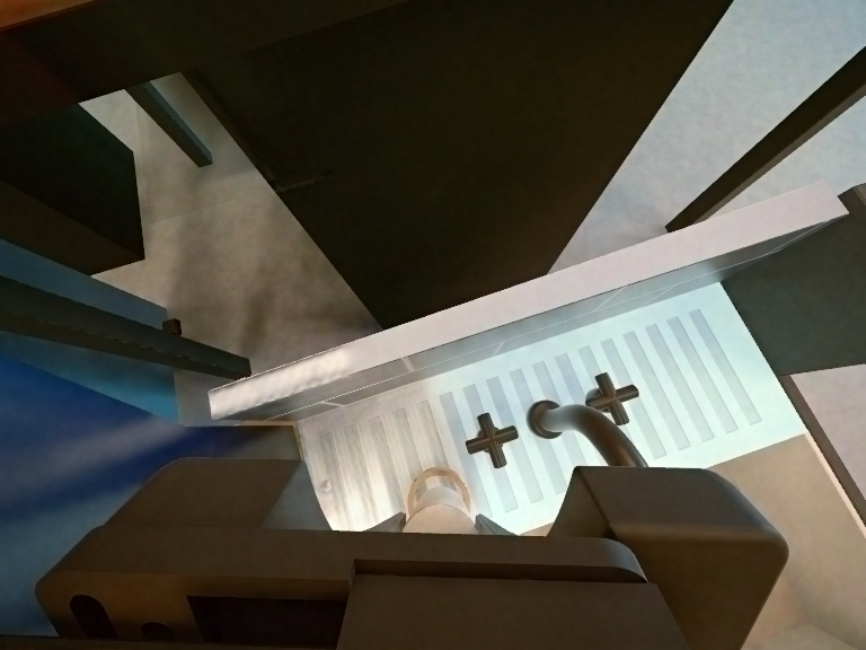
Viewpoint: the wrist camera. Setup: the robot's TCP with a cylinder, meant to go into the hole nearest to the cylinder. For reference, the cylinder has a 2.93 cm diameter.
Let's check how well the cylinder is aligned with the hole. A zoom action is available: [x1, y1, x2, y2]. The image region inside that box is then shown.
[350, 440, 500, 590]
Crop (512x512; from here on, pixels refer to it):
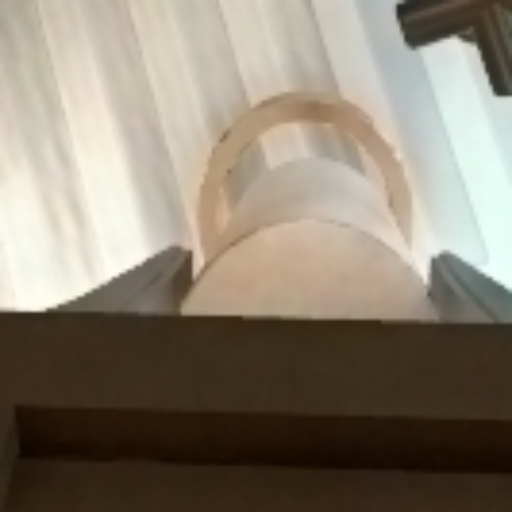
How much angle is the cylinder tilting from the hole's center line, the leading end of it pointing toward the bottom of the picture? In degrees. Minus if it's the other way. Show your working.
Leading end at (312, 252)
50 mm back along its center line: (311, 308)
If it were straight, that would be at (309, 346)
The difference has a component of 37.6 px toward the top of the picture
At about 8.69 px/mm, that's 37.6 / 8.69 = 4.3 mm
Its tail end leans asin(4.3 / 50) = 5° that way, so its leading end points toward the bottom of the picture
So: +5
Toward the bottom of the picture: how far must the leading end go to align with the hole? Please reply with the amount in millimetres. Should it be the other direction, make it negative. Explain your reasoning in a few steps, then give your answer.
Leading end at (312, 252), hole at (305, 215)
Gap along the axis ≈ 22.9 mm
Pushed straight in, it lands at (313, 223)
Its miss has a component of 7.6 px toward the bottom of the picture
Scale that way ≈ 5.89 px/mm
Offset = 7.6 / 5.89 = 1.3 mm
So: -1.3
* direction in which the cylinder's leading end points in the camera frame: [0.02, 0.35, 0.94]
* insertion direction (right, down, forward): [0.03, 0.27, 0.96]
